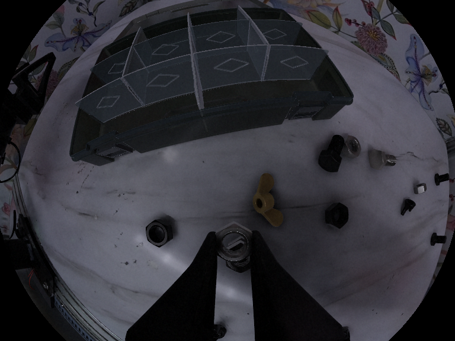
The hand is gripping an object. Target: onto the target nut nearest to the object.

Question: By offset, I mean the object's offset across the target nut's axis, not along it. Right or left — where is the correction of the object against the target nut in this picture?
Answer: Right

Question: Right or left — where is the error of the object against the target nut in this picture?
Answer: Left

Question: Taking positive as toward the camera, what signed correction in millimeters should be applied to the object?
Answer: -20 mm
